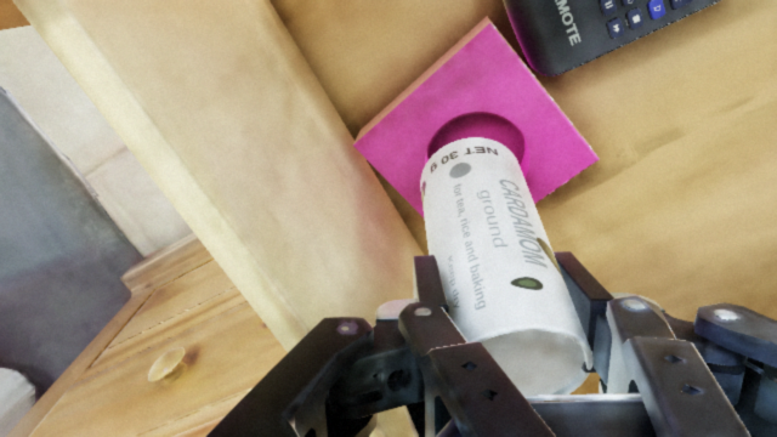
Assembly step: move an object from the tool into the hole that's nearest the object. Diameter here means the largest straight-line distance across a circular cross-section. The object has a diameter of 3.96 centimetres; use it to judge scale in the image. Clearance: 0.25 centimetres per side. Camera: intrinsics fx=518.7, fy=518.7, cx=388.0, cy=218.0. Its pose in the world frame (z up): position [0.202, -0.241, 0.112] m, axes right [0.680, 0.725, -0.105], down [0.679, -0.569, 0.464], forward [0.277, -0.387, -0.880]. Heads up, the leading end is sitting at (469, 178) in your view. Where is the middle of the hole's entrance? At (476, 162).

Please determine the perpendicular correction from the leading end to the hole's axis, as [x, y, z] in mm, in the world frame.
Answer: [2.9, 2.5, 0.0]
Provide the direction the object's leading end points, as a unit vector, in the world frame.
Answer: [-0.24, 0.05, -0.97]
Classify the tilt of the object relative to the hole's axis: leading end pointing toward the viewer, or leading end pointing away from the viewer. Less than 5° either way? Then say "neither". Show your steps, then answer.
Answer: If it were straight, the object would be seen about 23° from end-on
It's seen about 37° from end-on
Its tail end leans 37 - 23 = 14° away from the viewer, so its leading end points toward the viewer
Answer: toward
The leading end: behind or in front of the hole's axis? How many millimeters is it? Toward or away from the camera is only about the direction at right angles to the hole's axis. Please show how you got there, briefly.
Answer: Leading end at (469, 178), hole at (476, 162)
Gap along the axis ≈ 19.3 mm
Pushed straight in, it lands at (468, 161)
Its miss has a component of 2.2 px toward the viewer
Scale that way ≈ 2.16 px/mm
Offset = 2.2 / 2.16 = 1.0 mm
Answer: in front, 1.0 mm
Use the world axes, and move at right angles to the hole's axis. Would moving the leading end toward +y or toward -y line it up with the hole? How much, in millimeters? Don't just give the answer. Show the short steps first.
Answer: Move to the right ≈ 3.7 mm, along [0.55, 0.83, 0.00]
Move away from the viewer ≈ 1.0 mm, along [0.83, -0.55, 0.00]
y: 3.7 × 0.83 + 1.0 × -0.55 = 2.5 mm
Answer: +y, 2.5 mm
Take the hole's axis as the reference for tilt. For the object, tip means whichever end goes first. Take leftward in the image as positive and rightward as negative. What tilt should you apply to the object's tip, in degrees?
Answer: -5°
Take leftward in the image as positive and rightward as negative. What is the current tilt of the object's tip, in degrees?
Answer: 5°
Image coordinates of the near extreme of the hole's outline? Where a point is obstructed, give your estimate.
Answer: (471, 112)
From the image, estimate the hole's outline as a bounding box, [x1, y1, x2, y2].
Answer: [425, 111, 529, 208]
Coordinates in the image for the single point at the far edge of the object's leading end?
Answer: (472, 215)
